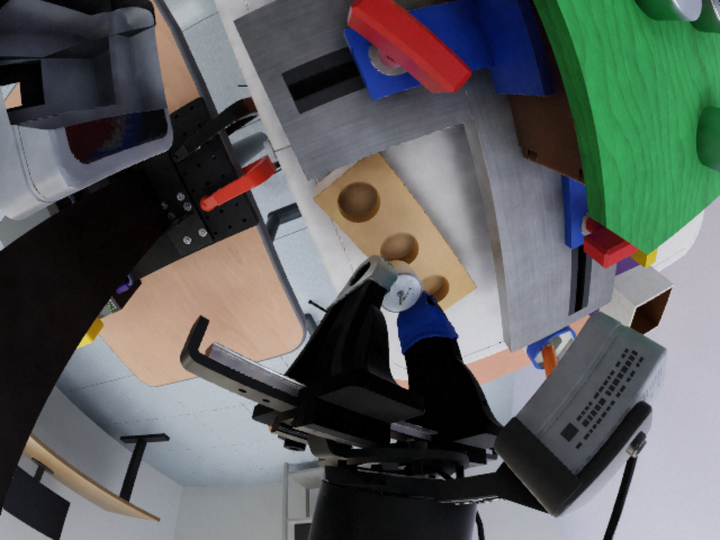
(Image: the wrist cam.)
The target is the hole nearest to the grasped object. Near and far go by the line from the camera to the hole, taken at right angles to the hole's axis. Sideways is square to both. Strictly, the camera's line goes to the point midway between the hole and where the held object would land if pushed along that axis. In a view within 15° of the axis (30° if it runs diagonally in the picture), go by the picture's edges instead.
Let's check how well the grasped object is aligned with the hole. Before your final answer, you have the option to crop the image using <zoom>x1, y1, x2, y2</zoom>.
<zoom>320, 170, 460, 310</zoom>
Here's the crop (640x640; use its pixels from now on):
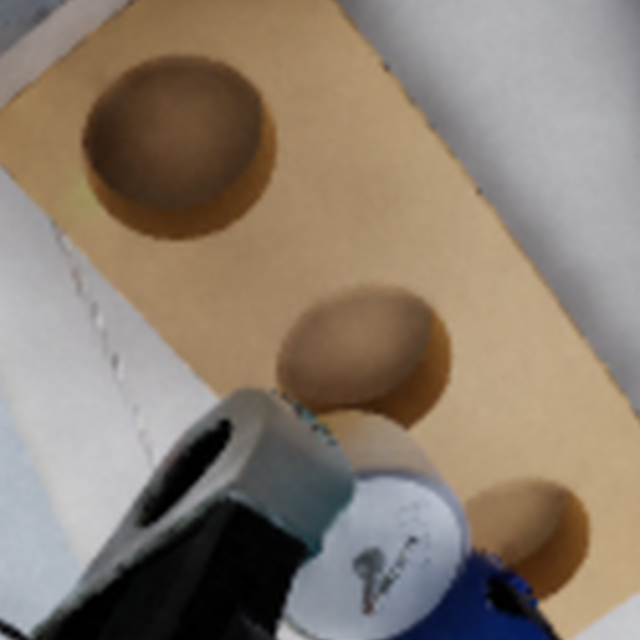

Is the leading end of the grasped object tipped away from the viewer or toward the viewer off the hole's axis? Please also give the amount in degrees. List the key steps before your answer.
If it were straight, the grasped object would be seen about 34° from end-on
It's seen about 34° from end-on
Its back end leans 34 - 34 = 0°
Final answer: 0 deg
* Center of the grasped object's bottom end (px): [334, 499]
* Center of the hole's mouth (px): [365, 366]
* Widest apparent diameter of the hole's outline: 180 px
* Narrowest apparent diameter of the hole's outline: 156 px
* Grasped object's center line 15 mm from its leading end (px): [371, 564]
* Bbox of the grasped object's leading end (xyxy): [236, 408, 429, 584]
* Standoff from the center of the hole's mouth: 33.1 mm
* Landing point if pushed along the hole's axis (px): [291, 375]
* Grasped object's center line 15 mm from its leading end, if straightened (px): [359, 569]
